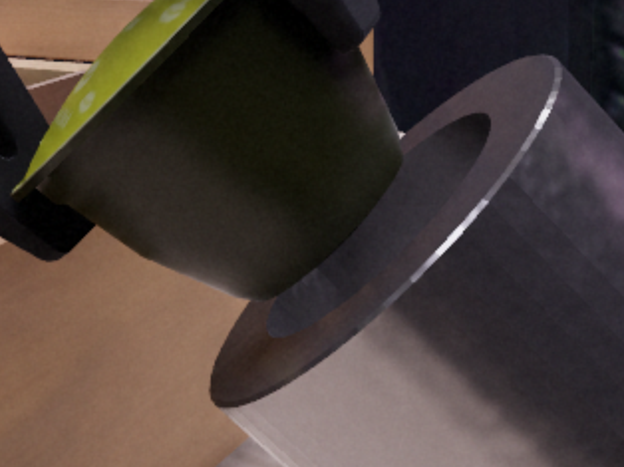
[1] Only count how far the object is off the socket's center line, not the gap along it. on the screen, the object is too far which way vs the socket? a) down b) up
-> a
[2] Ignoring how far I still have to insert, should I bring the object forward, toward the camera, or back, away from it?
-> I should bring it back.
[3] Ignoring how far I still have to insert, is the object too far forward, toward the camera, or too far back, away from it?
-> It's too far forward.
